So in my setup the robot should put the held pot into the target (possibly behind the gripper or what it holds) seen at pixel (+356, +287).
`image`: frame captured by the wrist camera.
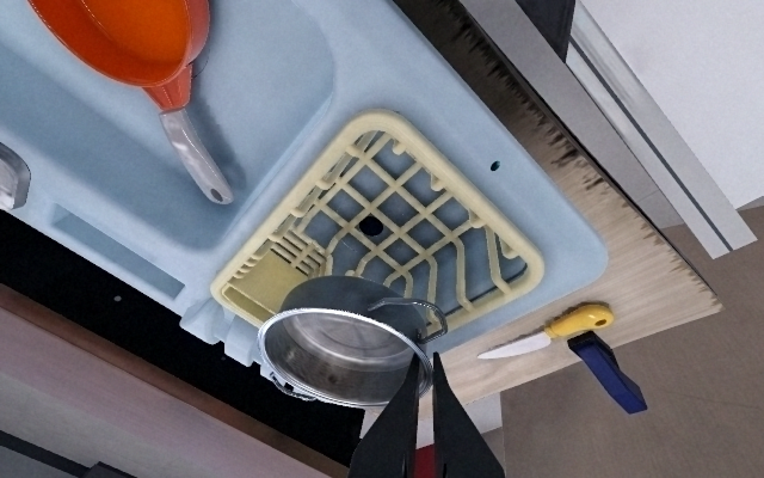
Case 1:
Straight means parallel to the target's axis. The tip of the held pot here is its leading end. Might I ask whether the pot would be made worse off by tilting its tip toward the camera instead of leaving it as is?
Yes
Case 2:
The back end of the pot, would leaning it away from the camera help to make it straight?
No
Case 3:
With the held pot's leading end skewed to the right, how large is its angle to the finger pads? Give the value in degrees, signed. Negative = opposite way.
4
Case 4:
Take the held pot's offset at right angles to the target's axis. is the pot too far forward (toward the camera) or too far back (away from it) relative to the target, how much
too far back, 20.8 mm
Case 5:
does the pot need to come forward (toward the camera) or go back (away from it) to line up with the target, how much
forward, 20.8 mm
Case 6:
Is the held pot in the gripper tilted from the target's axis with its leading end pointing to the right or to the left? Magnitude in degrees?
1° left
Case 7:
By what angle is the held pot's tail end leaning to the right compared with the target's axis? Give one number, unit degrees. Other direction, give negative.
1
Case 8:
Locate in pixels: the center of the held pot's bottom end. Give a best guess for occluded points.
(355, 322)
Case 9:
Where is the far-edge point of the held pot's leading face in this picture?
(344, 356)
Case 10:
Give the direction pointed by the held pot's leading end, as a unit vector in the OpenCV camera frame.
[0.17, -0.64, 0.75]
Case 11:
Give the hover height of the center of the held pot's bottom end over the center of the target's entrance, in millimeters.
9.4
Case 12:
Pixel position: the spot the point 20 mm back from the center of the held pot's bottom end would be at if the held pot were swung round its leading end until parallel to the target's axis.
(347, 348)
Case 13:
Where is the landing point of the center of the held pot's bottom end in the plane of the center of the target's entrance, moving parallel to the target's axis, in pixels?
(358, 310)
